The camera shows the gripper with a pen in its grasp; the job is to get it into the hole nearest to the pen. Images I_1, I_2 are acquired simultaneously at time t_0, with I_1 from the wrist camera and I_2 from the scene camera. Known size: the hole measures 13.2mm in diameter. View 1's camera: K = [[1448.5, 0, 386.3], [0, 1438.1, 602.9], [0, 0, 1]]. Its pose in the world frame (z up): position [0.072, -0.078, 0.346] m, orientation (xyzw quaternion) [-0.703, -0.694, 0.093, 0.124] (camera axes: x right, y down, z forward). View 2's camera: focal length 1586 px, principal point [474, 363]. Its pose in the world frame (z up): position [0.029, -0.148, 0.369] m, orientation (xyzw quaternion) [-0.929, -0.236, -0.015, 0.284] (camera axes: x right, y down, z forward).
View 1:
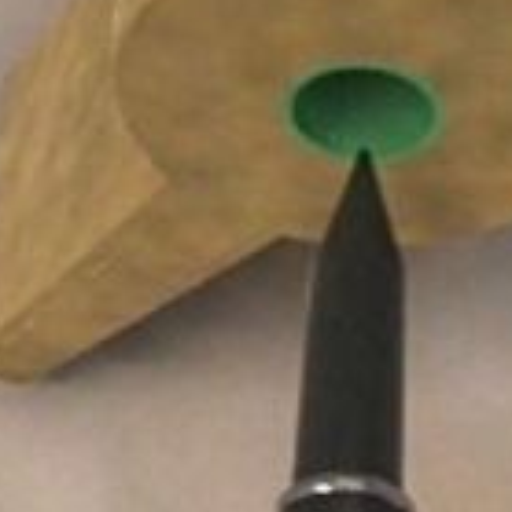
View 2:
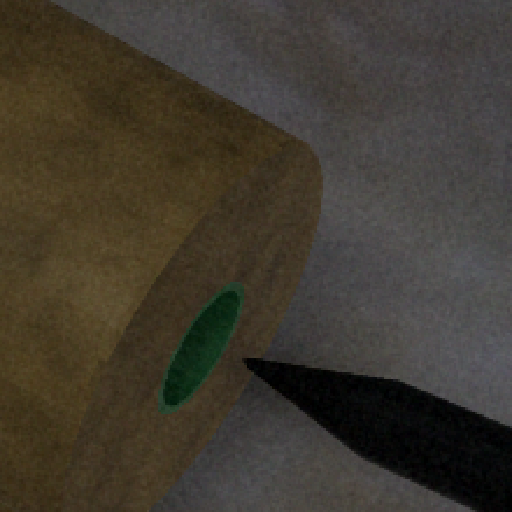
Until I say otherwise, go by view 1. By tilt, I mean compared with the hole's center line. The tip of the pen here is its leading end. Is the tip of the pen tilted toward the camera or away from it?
away
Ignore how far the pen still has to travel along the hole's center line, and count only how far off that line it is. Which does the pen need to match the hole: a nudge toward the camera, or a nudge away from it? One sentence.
It needs a nudge away from the camera.
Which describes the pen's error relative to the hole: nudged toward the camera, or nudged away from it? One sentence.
It's nudged toward the camera.
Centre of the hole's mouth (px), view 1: [362, 114]
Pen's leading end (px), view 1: [364, 146]
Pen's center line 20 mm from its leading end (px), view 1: [356, 314]
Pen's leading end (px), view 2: [242, 360]
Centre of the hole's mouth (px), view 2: [201, 348]
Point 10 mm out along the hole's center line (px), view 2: [286, 397]
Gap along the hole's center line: 4.6 mm
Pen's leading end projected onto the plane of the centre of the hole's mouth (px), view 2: [204, 337]
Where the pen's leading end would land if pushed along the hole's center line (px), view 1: [366, 104]
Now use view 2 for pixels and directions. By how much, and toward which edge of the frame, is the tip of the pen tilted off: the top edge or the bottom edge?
6° toward the bottom edge
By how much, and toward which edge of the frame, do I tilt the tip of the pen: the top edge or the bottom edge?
6° toward the top edge
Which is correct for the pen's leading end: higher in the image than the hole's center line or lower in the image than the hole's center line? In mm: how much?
1.0 mm higher
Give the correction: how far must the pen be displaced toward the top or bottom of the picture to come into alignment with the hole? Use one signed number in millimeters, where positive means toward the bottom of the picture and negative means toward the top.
+1.0 mm
